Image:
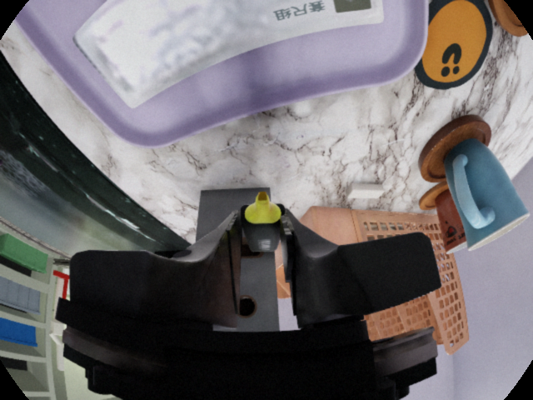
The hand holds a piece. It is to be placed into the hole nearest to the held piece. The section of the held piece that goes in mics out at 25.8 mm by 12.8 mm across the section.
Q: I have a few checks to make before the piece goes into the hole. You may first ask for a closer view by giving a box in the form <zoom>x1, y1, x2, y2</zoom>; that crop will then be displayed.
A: <zoom>210, 170, 320, 280</zoom>
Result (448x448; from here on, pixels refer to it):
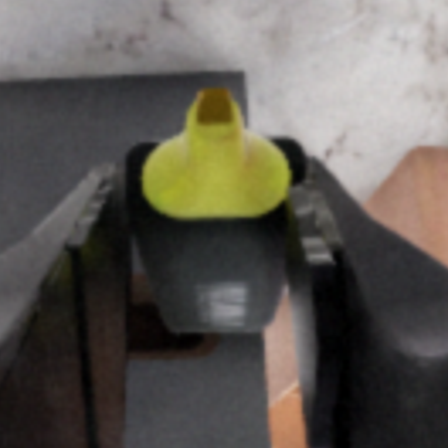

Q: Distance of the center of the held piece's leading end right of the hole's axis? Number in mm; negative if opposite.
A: 19

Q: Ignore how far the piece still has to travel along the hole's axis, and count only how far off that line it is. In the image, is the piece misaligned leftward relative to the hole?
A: No

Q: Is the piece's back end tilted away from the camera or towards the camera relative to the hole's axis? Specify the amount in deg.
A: Towards, 3°

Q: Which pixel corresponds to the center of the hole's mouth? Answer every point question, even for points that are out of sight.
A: (137, 316)

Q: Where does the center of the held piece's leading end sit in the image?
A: (218, 307)

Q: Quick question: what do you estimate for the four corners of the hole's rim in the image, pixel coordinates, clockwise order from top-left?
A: (73, 283), (202, 278), (205, 349), (71, 353)

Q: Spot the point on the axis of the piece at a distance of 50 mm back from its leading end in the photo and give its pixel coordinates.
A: (217, 232)

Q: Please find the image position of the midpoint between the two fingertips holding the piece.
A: (213, 151)

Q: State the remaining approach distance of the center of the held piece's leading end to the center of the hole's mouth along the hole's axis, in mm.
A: 0 mm

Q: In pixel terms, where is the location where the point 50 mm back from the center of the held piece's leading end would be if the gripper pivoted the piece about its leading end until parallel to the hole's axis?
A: (216, 217)

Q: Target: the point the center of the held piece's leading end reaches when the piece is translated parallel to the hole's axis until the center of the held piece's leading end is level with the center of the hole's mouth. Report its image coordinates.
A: (218, 308)

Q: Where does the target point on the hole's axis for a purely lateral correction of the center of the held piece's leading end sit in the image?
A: (137, 315)

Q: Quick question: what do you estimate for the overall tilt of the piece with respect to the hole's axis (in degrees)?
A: 3°
